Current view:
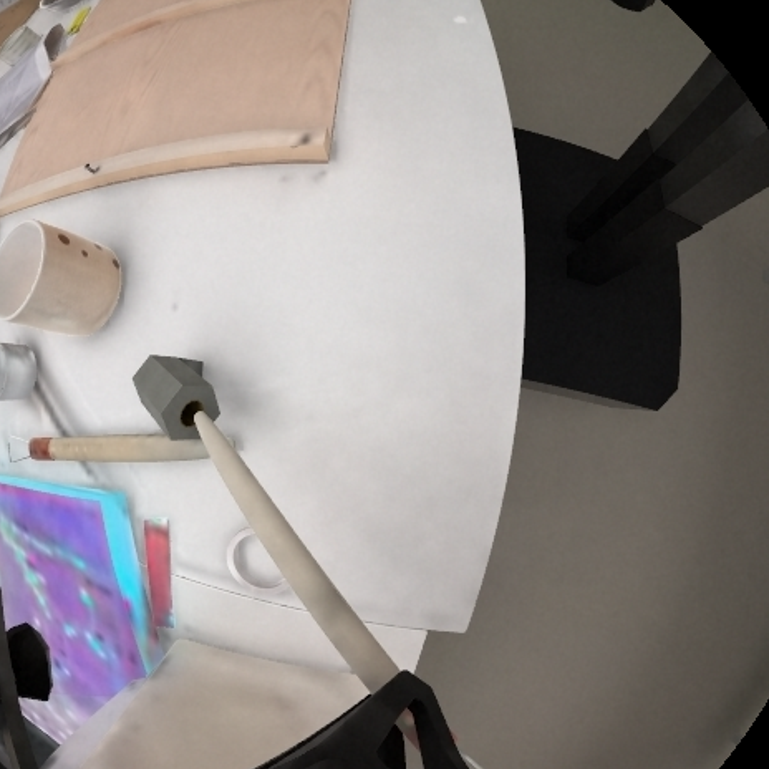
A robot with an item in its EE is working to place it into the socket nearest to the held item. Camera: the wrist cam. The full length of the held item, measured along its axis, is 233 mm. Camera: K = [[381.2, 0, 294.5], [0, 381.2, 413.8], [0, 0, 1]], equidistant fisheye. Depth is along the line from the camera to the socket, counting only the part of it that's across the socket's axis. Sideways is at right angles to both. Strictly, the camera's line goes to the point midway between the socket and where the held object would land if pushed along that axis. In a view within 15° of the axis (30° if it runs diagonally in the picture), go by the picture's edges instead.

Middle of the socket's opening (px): (191, 413)
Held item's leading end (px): (198, 414)
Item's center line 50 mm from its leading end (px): (239, 479)
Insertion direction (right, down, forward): [-0.62, -0.42, 0.66]
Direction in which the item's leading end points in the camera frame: [-0.54, -0.60, 0.59]
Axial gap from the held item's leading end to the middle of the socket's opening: 7 mm
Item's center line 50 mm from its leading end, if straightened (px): (246, 461)
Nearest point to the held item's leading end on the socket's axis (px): (196, 418)
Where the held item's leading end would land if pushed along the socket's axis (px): (193, 409)
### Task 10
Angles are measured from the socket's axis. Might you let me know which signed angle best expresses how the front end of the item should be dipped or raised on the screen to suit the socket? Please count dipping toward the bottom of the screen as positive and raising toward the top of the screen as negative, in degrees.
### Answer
+10°
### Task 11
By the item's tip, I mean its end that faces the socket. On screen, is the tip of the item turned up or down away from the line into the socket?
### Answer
up
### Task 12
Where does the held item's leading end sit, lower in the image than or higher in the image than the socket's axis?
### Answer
Higher
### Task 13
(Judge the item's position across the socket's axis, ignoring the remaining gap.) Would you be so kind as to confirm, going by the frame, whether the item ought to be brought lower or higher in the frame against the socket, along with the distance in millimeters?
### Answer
Lower, 2 mm
